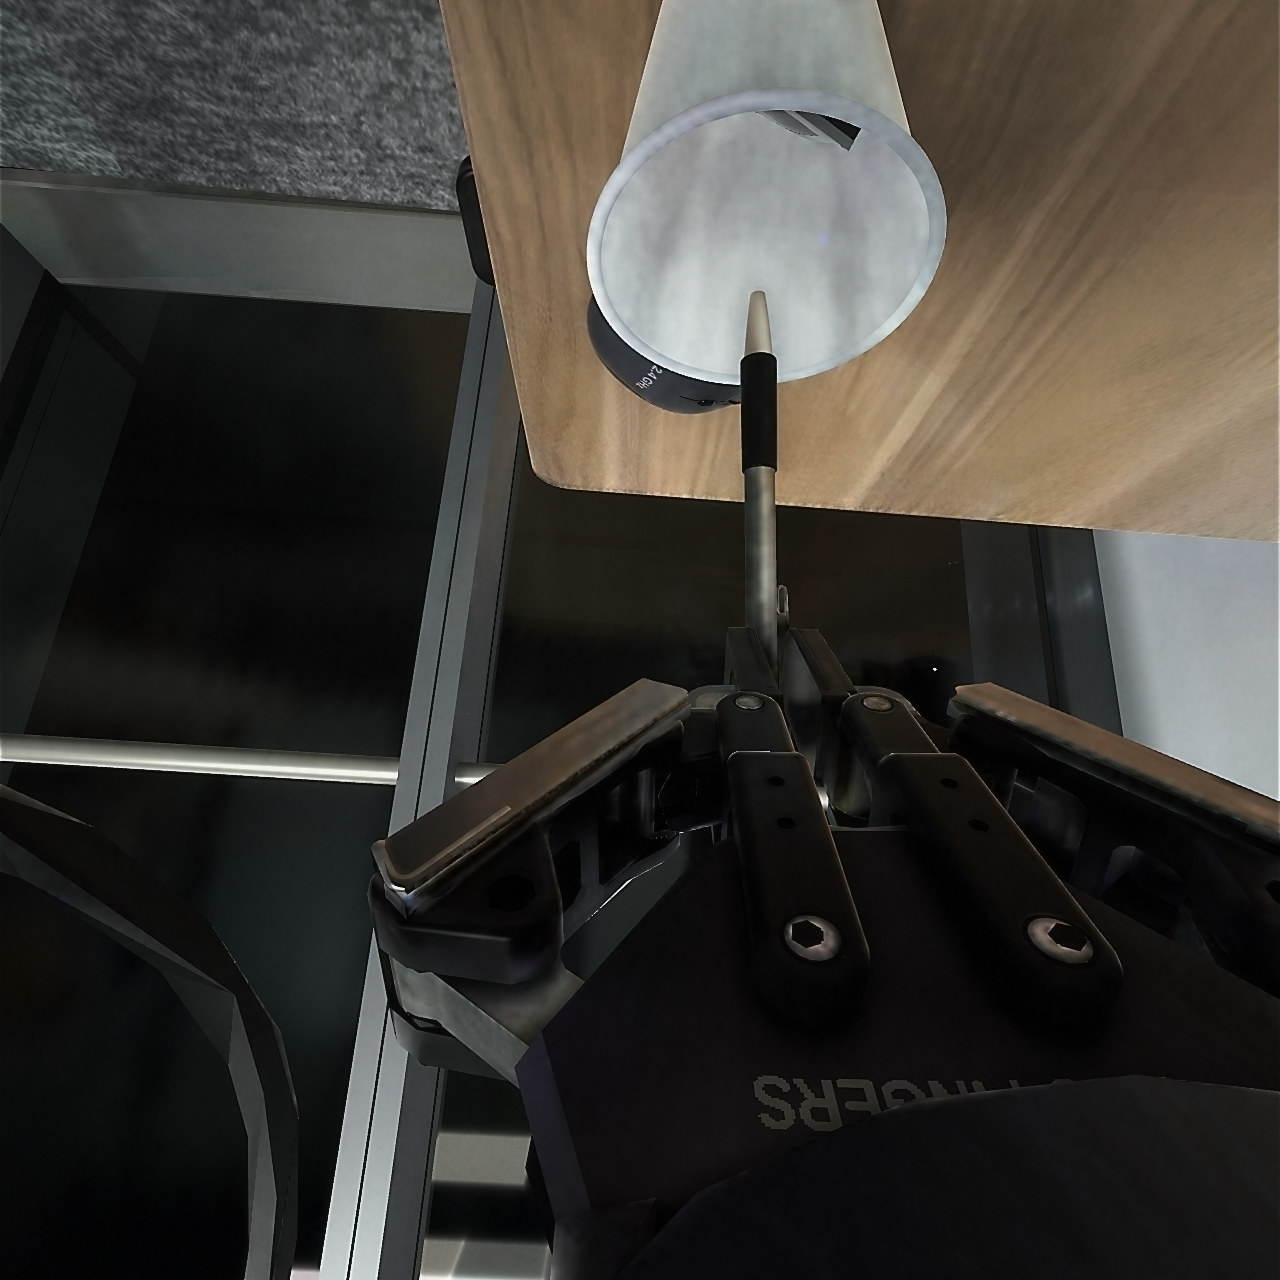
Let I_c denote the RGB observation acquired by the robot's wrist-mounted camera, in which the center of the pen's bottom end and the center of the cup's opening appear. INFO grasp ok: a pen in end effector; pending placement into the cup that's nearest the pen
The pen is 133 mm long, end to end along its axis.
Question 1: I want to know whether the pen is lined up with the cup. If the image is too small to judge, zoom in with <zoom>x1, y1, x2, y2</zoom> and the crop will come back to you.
<zoom>430, 0, 1000, 570</zoom>
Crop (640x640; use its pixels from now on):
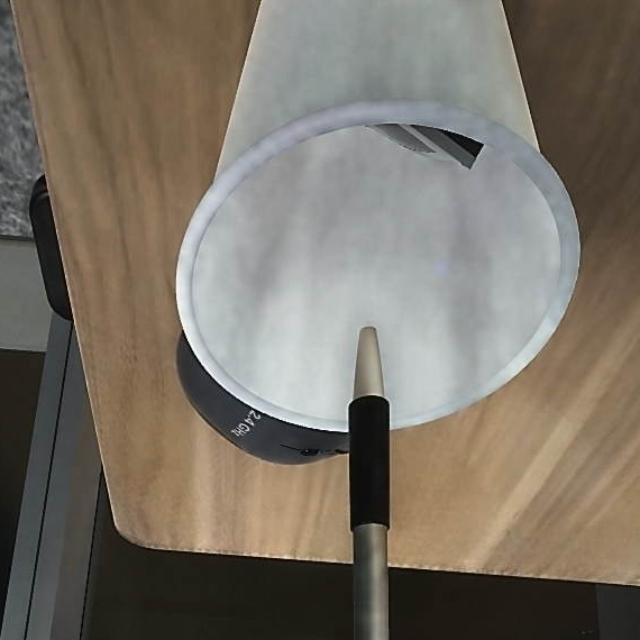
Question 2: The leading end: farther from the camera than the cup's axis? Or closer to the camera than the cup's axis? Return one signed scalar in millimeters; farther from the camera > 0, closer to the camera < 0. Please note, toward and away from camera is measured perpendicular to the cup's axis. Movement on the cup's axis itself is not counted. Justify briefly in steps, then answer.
Leading end at (368, 331), cup at (368, 309)
Gap along the axis ≈ 1.1 mm
Pushed straight in, it lands at (368, 327)
Its miss has a component of 18.6 px farther from the camera
Scale that way ≈ 3.36 px/mm
Offset = 18.6 / 3.36 = 5.5 mm
So: 5.5
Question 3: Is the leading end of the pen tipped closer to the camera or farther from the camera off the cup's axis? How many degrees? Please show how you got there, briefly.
Leading end at (368, 331)
50 mm back along its center line: (370, 535)
If it were straight, that would be at (366, 516)
The difference has a component of 22.4 px farther from the camera
At about 2.39 px/mm, that's 22.4 / 2.39 = 9.4 mm
Its tail end leans asin(9.4 / 50) = 11° that way, so its leading end points closer to the camera
So: Closer, 11 degrees
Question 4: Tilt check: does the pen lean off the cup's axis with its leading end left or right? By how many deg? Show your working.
Leading end at (368, 331)
50 mm back along its center line: (370, 535)
If it were straight, that would be at (366, 516)
The difference has a component of 3.9 px right
At about 4.54 px/mm, that's 3.9 / 4.54 = 0.9 mm
Its tail end leans asin(0.9 / 50) = 1° that way, so its leading end points left
So: Left, 1 degree
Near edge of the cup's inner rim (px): (370, 125)
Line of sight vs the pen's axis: 57 degrees
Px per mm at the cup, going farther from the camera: 3.5
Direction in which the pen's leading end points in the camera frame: [0.01, -0.99, 0.12]
